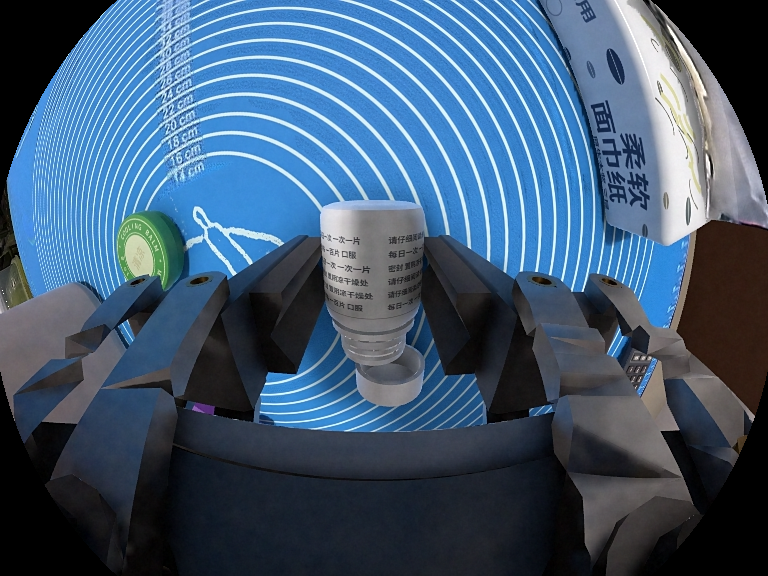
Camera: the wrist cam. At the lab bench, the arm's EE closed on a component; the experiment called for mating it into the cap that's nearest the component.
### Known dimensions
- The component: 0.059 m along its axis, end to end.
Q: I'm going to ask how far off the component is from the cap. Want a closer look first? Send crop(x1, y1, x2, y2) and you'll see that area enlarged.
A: crop(190, 170, 480, 460)
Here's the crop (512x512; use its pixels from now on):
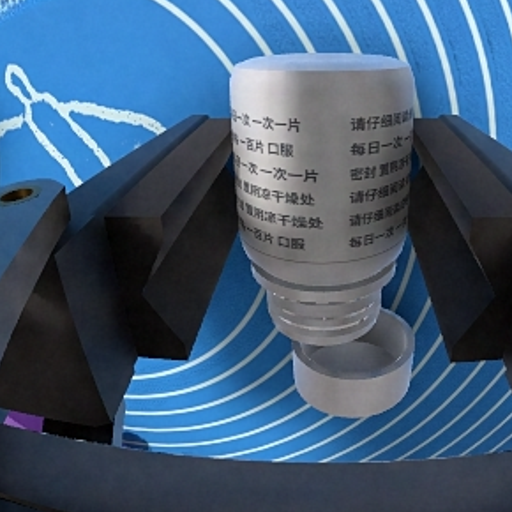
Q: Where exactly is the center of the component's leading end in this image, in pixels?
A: (324, 313)
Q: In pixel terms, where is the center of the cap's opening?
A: (353, 336)
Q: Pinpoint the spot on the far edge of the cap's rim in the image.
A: (352, 305)
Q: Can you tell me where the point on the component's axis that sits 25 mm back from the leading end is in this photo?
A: (323, 217)
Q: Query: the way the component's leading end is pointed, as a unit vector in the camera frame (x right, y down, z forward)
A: [-0.01, 0.93, 0.38]
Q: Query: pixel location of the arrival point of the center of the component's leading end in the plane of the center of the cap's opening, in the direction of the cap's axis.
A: (324, 346)
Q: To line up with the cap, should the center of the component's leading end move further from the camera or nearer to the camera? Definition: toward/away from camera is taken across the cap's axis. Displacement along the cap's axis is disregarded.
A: Further
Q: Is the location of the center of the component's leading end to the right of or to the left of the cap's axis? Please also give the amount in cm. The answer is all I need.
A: 0.72 cm left
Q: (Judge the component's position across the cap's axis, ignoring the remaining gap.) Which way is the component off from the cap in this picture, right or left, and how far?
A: Left, 7.2 mm
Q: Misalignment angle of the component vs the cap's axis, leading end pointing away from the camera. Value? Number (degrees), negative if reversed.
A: -1.1
